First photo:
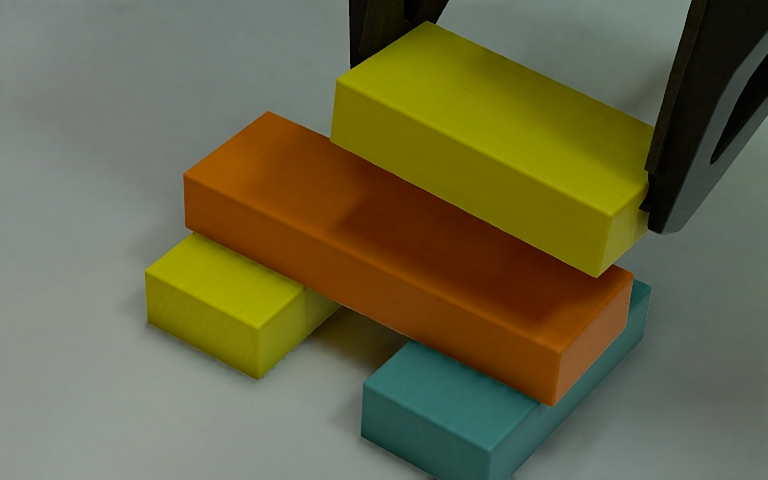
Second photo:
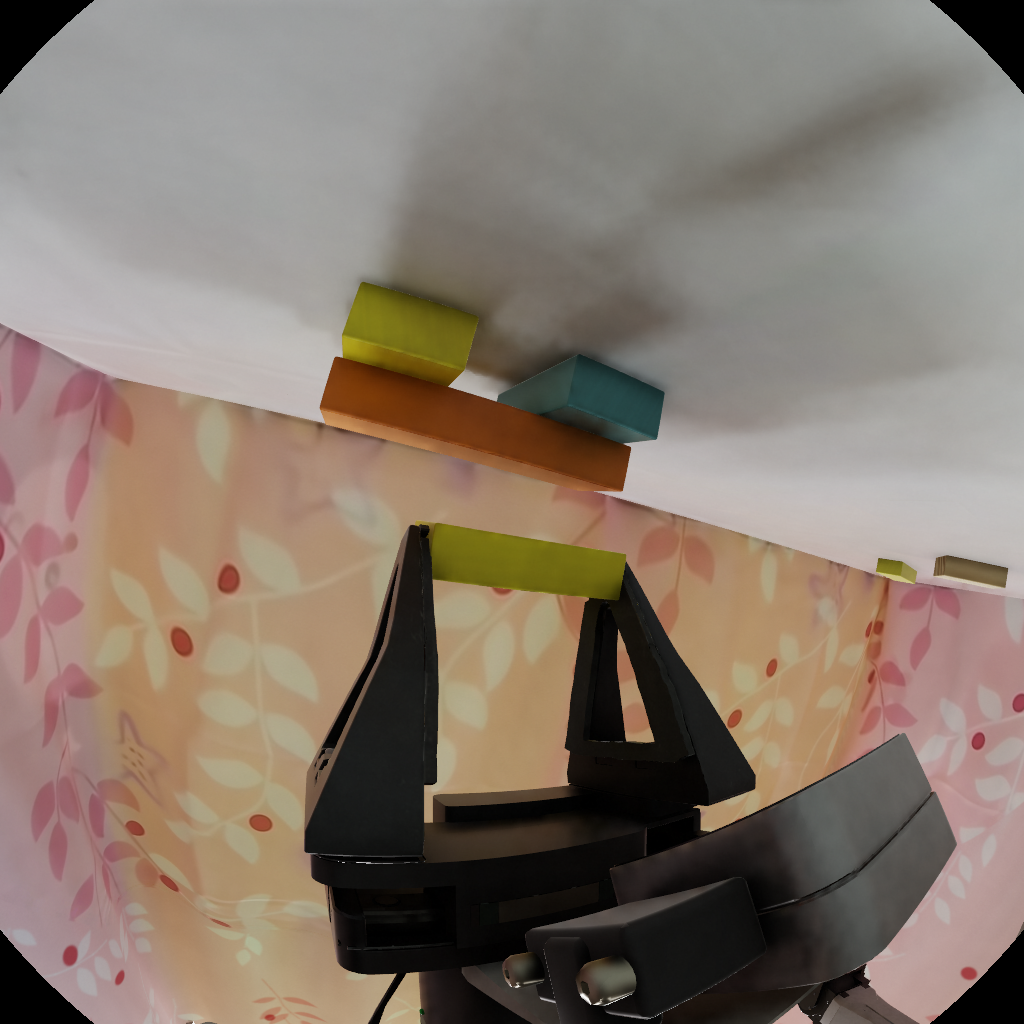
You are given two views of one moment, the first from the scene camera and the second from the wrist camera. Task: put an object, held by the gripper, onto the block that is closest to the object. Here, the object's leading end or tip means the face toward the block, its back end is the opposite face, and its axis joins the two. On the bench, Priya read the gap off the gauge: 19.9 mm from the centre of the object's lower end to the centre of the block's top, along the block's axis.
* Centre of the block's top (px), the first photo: (402, 221)
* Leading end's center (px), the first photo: (501, 174)
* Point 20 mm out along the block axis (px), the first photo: (407, 139)
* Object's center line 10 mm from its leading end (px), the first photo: (509, 130)
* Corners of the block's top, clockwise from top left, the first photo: (181, 174), (269, 108), (635, 271), (558, 353)
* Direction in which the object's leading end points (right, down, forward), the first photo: [-0.11, 0.78, 0.61]
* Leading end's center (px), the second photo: (520, 537)
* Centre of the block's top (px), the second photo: (471, 456)
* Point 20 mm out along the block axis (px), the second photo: (455, 522)
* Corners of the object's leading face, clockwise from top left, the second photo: (415, 519), (435, 522), (627, 554), (578, 547)
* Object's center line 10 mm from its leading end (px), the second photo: (514, 569)
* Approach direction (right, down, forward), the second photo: [0.22, -0.97, 0.03]
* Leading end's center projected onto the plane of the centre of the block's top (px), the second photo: (534, 472)
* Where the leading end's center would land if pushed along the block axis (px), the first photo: (493, 256)

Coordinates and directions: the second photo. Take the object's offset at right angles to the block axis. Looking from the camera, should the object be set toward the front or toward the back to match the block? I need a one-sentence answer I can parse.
It should be set toward the front.

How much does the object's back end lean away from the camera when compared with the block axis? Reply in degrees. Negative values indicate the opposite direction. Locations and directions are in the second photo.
-2

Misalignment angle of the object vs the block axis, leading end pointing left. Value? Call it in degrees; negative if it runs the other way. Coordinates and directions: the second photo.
3

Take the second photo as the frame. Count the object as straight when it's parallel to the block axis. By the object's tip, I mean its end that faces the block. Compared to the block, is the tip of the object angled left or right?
Left.

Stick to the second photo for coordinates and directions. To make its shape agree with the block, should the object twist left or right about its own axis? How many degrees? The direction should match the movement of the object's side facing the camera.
1 deg left

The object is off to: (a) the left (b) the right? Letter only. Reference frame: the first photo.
b

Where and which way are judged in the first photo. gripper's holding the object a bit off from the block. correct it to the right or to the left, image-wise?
to the left
